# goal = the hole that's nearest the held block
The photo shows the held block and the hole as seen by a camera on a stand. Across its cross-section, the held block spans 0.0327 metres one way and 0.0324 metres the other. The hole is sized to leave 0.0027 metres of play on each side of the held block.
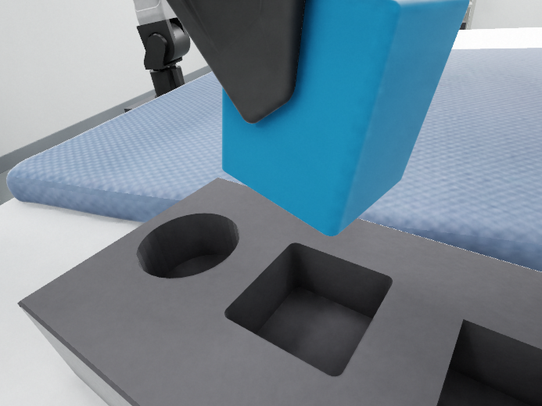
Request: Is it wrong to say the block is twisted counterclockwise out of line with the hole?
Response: Yes
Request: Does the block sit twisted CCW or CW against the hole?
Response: It sits twisted 6° CW.
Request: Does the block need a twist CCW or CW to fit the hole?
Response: It needs a 6° twist CCW.
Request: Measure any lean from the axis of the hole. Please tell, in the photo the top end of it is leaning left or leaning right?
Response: right
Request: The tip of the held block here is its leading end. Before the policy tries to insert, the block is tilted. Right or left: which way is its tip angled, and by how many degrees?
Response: Left, 11 degrees
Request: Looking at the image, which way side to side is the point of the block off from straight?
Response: Left
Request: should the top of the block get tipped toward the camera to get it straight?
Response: no
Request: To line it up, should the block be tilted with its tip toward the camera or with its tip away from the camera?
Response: Tilt it 5° with its tip toward the camera.
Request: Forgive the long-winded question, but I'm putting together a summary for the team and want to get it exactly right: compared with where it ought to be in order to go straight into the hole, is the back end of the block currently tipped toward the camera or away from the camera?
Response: Toward
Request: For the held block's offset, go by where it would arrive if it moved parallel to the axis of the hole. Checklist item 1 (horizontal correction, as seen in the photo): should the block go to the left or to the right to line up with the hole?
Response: Left
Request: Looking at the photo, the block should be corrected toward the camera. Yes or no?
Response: Yes
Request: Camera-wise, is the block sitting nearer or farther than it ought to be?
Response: farther
